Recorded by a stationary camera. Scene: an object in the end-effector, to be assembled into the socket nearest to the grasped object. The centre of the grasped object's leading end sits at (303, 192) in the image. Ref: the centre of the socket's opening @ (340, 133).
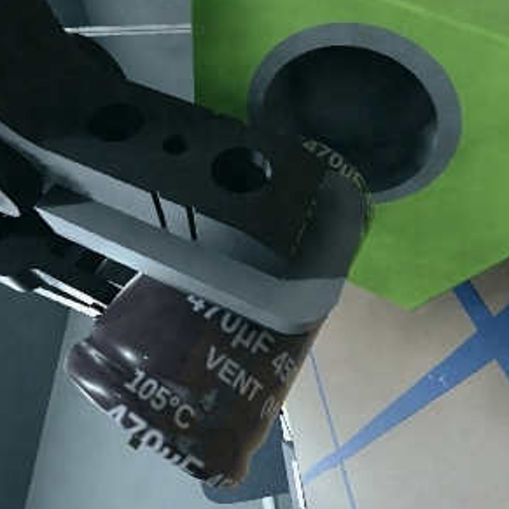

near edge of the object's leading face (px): (326, 141)
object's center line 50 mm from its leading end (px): (148, 422)
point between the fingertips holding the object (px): (277, 292)
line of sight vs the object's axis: 52°
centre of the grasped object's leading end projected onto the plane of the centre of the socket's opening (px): (321, 155)
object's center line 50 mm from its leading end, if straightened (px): (182, 445)

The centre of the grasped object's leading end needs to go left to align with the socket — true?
no

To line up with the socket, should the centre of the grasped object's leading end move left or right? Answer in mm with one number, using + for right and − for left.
1.6

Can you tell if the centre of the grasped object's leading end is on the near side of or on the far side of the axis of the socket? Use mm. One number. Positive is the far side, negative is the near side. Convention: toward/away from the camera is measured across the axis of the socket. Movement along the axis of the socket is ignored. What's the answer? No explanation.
7.8

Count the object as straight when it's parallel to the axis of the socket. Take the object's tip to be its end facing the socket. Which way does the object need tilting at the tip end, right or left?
Left

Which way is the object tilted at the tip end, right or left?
Right
